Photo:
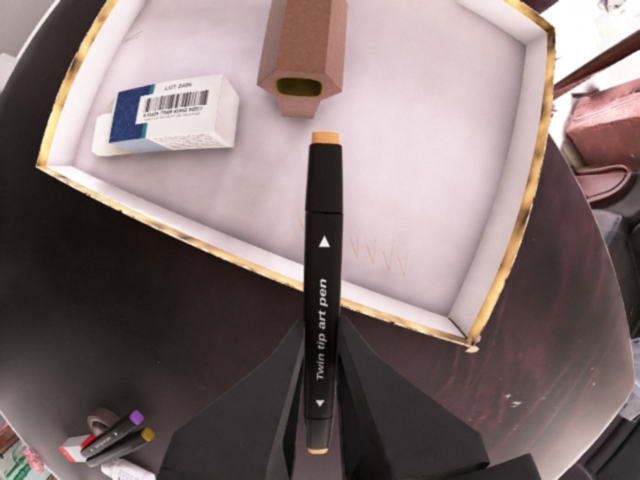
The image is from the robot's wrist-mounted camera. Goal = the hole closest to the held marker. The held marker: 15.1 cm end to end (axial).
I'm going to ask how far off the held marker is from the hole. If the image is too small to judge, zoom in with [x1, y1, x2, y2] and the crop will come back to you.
[200, 0, 470, 270]
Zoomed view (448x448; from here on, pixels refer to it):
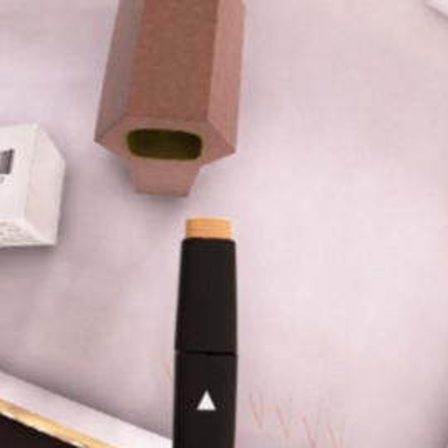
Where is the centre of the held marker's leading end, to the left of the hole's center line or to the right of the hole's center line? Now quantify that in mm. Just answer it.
right, 12 mm
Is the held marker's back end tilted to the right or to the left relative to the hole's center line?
right
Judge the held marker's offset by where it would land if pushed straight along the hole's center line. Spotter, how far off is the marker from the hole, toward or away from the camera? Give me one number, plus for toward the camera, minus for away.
+15 mm
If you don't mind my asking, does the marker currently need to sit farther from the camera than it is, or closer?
farther
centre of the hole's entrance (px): [164, 145]
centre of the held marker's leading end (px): [208, 221]
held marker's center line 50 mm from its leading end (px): [203, 439]
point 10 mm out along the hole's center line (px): [161, 179]
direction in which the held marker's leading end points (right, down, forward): [0.02, -0.99, -0.13]
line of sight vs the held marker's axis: 75°
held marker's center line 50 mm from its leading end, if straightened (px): [190, 439]
